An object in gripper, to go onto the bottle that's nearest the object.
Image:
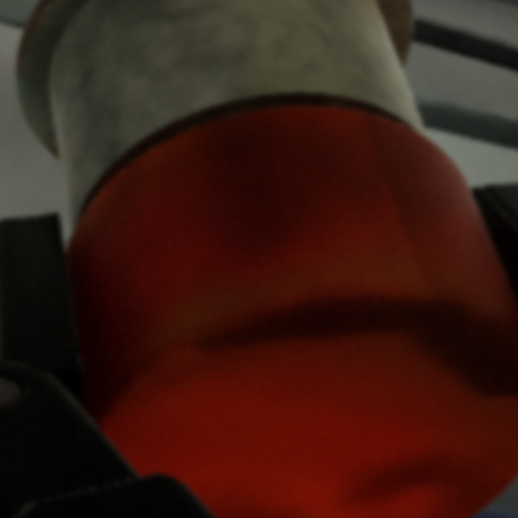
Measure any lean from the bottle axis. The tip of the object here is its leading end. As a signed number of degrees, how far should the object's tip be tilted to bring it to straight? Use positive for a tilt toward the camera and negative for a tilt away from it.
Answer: +4°

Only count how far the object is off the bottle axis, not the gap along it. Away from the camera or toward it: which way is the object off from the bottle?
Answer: away

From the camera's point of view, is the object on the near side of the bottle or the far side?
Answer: The far side.

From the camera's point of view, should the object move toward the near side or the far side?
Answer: Toward the near side.
